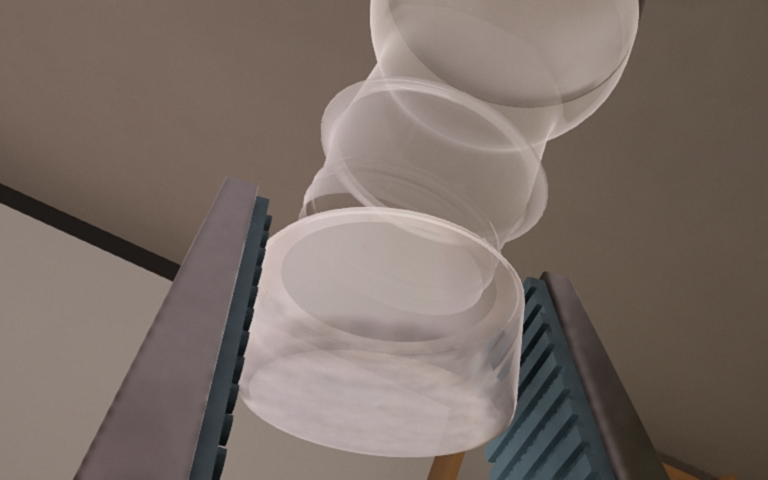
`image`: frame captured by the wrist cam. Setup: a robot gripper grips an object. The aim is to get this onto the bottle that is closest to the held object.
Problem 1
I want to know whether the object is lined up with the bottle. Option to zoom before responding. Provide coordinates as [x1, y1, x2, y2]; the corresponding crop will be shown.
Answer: [250, 100, 630, 480]
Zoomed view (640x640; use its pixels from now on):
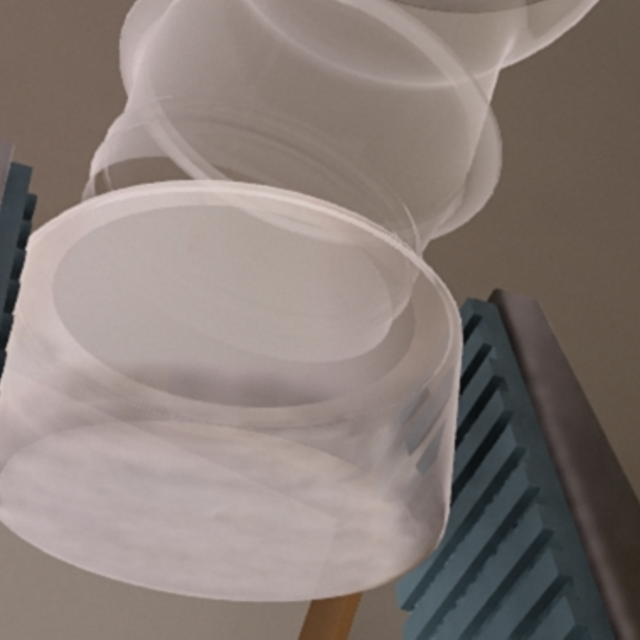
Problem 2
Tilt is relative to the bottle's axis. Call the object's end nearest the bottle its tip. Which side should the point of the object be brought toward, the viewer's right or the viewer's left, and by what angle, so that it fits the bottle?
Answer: The viewer's right, 14°
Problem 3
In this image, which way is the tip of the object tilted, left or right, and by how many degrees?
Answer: Left, 14 degrees
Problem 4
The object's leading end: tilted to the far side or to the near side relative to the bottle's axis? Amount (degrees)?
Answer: far side, 7°
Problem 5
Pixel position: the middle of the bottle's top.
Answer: (244,243)
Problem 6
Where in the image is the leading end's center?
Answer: (231,318)
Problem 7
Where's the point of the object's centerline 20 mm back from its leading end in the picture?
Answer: (205,519)
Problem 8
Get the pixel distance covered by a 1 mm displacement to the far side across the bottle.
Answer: 5.2
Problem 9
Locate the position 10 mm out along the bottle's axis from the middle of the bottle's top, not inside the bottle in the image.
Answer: (205,327)
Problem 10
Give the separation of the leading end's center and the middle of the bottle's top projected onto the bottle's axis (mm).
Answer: 8 mm
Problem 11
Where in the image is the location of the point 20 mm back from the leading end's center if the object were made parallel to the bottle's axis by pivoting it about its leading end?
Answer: (145,511)
